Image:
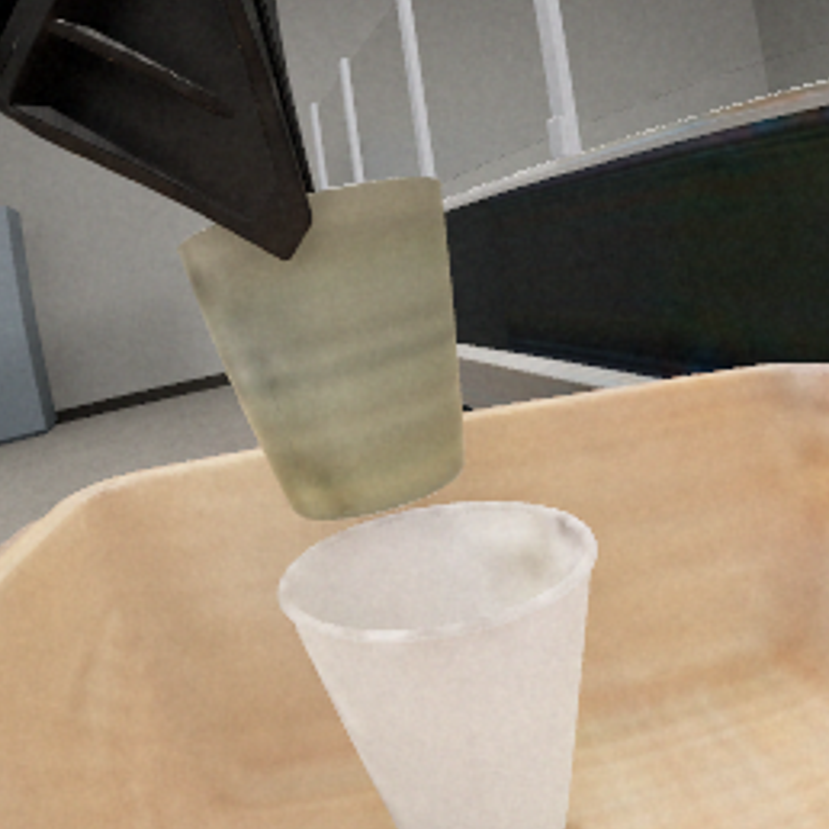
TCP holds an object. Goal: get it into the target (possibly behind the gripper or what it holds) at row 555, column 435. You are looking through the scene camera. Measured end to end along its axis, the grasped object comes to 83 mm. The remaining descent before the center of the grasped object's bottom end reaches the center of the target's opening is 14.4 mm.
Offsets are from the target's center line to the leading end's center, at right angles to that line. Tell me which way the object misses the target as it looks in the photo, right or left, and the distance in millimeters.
Left, 12.3 millimeters

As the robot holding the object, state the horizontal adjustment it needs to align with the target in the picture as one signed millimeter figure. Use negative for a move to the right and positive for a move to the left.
-12.3 mm

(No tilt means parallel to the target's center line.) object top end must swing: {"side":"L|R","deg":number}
{"side":"R","deg":5}

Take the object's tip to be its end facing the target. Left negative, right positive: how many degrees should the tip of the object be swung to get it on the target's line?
-5°

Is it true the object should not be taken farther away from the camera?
Yes

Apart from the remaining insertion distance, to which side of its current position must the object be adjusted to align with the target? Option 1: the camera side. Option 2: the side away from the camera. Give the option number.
1
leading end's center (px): [379, 489]
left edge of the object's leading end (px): [295, 511]
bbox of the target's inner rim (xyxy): [288, 503, 585, 628]
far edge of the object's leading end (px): [378, 468]
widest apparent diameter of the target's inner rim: 300 px
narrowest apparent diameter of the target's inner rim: 117 px
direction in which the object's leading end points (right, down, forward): [0.22, 0.94, 0.25]
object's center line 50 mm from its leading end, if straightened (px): [350, 321]
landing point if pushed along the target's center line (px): [387, 534]
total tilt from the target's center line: 5°
